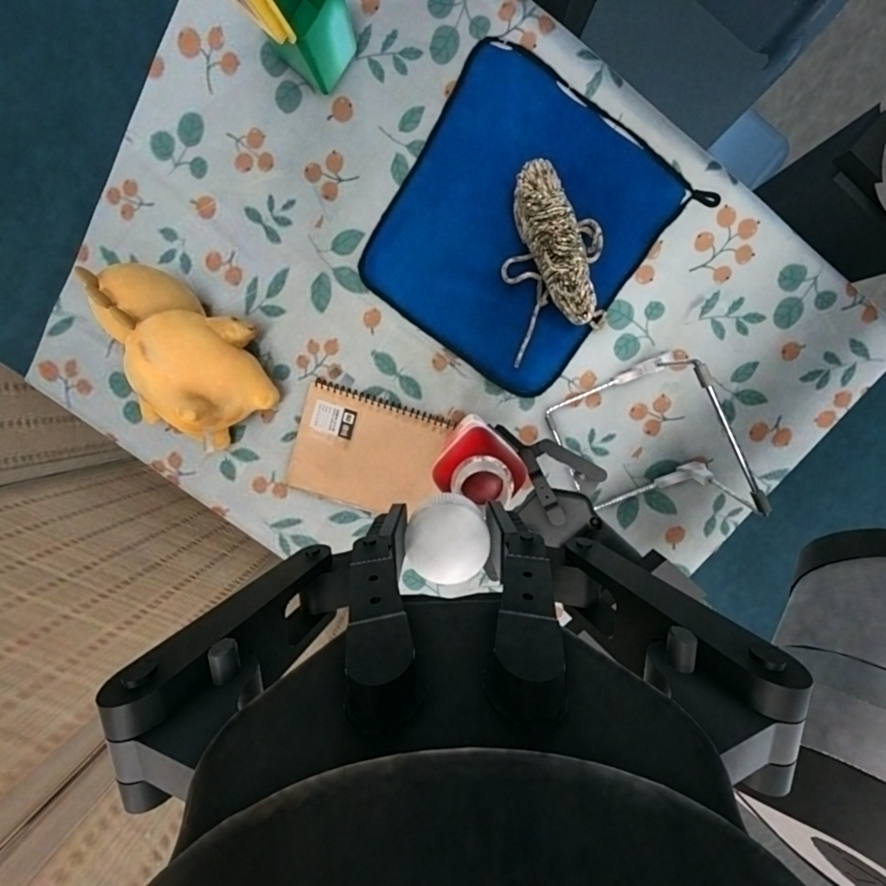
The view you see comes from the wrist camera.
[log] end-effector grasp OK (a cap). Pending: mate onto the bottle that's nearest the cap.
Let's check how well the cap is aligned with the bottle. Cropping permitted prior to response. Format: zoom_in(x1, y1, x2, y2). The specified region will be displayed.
zoom_in(330, 390, 550, 610)
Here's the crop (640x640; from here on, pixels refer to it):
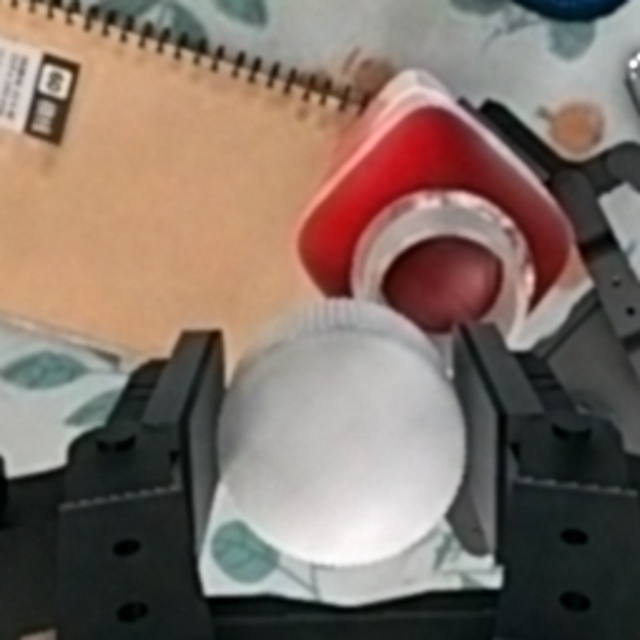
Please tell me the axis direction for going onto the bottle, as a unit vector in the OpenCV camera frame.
[0.06, -0.16, 0.99]
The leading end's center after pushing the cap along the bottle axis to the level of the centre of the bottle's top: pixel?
(346, 348)
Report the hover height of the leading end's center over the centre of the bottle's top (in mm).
29.1
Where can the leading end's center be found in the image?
(340, 410)
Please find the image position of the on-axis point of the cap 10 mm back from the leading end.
(340, 433)
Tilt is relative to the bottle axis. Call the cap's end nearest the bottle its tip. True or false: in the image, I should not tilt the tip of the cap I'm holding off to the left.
True
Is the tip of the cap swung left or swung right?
It's swung left.
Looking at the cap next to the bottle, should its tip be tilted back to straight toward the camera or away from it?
Its tip should be tilted back toward the camera.
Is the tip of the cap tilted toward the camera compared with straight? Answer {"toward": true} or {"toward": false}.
{"toward": false}
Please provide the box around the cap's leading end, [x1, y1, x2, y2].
[225, 297, 454, 520]
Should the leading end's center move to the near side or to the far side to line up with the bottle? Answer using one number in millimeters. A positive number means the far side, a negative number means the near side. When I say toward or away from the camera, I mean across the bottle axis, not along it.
-8.9
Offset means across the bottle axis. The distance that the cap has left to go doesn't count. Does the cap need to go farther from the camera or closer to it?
Closer to the camera, by 8.9 mm.
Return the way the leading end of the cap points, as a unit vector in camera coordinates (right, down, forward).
[0.00, -0.10, 1.00]
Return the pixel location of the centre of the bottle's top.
(447, 303)
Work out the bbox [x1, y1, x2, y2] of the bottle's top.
[368, 226, 527, 379]
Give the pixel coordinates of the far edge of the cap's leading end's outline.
(347, 520)
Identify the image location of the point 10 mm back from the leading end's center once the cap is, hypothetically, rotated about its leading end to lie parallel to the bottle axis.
(337, 437)
